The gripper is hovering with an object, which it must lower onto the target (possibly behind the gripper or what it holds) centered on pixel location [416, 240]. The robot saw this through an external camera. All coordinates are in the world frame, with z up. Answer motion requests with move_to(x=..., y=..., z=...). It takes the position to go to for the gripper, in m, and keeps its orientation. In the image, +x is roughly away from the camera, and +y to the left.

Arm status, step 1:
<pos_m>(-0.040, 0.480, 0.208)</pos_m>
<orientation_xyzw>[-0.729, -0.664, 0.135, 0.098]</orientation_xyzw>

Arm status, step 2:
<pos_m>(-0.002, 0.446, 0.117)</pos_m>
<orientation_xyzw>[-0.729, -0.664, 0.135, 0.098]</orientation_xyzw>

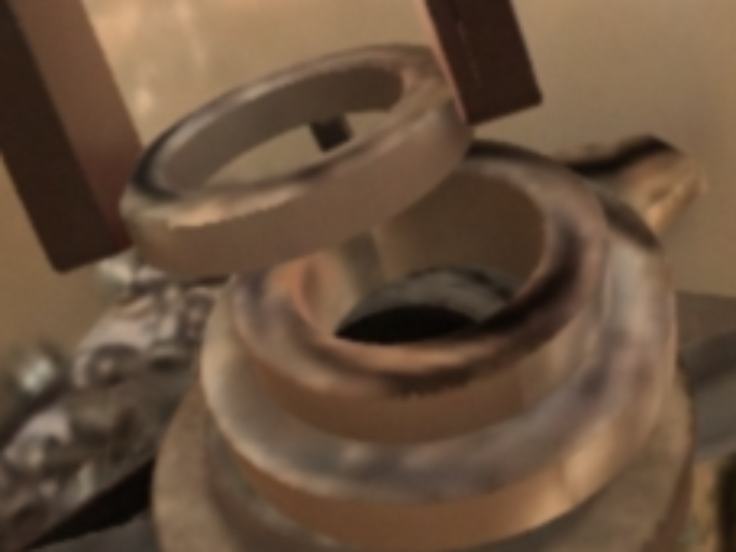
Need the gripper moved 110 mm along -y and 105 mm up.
move_to(x=-0.002, y=0.336, z=0.222)

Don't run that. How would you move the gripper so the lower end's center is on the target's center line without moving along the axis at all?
move_to(x=-0.015, y=0.438, z=0.117)

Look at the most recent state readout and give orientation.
[-0.729, -0.664, 0.135, 0.098]
